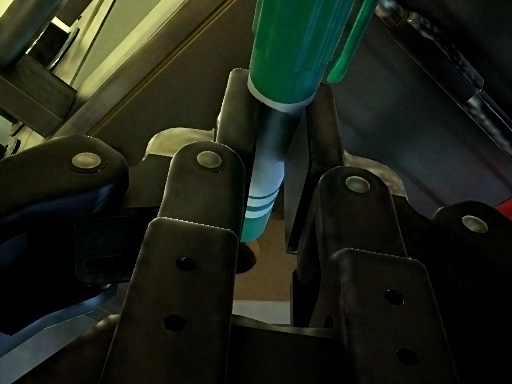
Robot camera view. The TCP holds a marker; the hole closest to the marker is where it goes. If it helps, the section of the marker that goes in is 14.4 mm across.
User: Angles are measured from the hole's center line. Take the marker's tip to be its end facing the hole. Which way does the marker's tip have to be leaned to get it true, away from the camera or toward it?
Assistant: Toward
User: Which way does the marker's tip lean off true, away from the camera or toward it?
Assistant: Away
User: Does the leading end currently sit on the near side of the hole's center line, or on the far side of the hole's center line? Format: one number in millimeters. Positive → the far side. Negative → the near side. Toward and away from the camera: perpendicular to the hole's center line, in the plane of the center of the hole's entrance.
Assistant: 4.5
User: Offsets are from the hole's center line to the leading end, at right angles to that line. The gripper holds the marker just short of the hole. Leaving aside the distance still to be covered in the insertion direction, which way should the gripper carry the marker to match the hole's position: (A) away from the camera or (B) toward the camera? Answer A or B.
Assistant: B
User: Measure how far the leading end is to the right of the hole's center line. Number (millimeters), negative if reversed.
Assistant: 0.3
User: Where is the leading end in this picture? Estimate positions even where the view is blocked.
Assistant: (243, 221)
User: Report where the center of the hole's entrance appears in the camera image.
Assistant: (234, 250)
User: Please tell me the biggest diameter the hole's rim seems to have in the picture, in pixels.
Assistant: 50
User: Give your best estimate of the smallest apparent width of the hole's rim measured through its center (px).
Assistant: 46
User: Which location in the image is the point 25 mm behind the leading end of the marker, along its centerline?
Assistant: (251, 191)
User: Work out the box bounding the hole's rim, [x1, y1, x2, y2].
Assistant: [209, 227, 259, 273]
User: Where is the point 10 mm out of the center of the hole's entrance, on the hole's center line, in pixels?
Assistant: (237, 238)
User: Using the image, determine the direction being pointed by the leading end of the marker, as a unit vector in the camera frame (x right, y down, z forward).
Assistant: [-0.12, 0.39, 0.91]
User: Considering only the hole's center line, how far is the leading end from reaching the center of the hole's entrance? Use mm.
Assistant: 14.5 mm
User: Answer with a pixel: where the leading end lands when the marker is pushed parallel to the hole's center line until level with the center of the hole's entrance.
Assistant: (238, 238)
